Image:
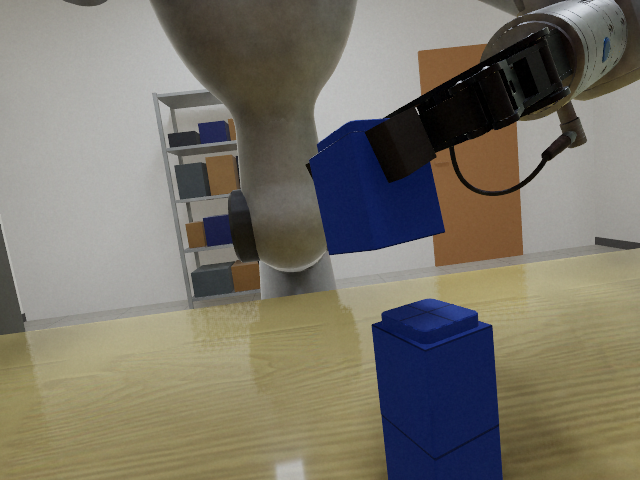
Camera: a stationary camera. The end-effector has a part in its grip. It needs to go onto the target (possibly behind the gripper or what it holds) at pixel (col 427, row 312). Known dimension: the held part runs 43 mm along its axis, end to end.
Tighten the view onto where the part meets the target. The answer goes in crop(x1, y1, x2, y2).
crop(180, 100, 510, 430)
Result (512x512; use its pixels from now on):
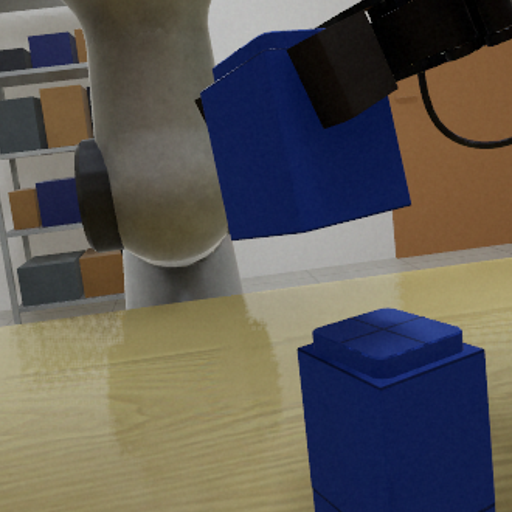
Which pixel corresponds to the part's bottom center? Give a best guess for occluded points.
(317, 224)
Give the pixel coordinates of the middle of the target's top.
(383, 329)
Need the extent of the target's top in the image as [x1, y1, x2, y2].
[305, 304, 469, 360]
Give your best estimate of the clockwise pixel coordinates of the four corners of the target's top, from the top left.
(305, 329), (387, 304), (469, 328), (379, 360)
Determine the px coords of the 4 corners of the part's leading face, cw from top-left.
(230, 241), (327, 217), (413, 205), (303, 233)
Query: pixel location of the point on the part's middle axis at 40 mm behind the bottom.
(282, 61)
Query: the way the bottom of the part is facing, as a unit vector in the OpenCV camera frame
[0.21, 0.98, 0.01]
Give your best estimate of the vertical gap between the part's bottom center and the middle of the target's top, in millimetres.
27 mm
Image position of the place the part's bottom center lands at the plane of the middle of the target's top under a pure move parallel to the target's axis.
(328, 330)
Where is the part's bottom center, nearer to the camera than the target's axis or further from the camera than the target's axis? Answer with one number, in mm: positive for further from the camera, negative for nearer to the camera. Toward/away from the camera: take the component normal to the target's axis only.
0
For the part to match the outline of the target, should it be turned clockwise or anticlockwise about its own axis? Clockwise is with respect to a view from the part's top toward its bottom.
clockwise
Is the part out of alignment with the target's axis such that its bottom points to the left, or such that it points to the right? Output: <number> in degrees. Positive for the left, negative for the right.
-6.6
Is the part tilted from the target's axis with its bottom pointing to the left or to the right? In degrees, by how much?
right, 6.6 degrees
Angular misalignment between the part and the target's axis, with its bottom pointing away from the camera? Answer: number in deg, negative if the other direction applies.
-5.6
